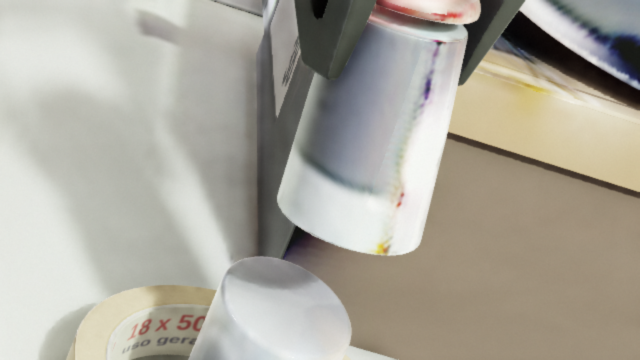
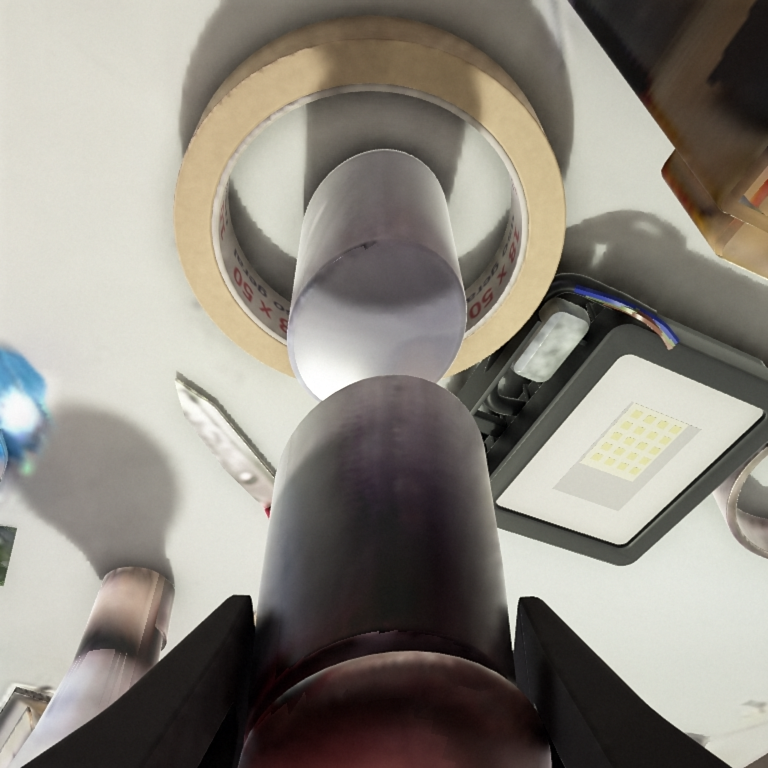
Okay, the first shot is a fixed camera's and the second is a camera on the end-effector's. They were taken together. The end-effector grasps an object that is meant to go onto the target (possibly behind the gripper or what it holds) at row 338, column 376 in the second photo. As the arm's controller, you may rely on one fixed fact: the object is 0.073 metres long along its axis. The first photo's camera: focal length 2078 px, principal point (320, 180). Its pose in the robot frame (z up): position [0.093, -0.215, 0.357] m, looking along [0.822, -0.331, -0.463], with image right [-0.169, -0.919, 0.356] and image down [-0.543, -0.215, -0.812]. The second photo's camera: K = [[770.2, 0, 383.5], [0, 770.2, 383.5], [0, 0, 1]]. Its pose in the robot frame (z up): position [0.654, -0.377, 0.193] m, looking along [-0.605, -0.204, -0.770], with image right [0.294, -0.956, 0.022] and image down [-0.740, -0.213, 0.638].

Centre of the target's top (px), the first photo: (288, 305)
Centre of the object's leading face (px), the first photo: (348, 218)
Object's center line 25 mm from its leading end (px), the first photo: (371, 132)
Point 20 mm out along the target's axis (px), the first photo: (313, 248)
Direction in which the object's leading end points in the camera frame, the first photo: [-0.24, 0.92, 0.31]
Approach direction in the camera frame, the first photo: [-0.36, 0.81, 0.46]
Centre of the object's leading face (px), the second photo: (378, 486)
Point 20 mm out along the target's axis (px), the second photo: (377, 396)
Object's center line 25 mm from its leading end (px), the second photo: (379, 573)
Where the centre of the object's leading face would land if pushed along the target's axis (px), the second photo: (376, 368)
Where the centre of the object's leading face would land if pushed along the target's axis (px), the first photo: (300, 324)
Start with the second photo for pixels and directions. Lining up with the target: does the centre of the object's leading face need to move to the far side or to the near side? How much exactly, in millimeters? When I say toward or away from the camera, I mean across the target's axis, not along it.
8 mm to the near side
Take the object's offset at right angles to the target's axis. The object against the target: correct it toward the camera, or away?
toward the camera
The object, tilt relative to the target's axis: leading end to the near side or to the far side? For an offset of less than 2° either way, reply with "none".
Far side
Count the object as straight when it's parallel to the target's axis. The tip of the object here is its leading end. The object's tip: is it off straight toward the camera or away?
Away, by 13°.
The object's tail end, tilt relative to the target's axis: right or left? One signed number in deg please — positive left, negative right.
1
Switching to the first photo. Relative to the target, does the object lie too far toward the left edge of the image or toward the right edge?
It lies too far toward the right edge.
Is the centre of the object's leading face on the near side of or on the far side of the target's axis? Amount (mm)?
7 mm to the near side
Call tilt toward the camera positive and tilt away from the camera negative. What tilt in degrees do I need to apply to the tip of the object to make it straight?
-9°
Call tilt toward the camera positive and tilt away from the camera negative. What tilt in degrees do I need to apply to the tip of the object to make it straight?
-9°
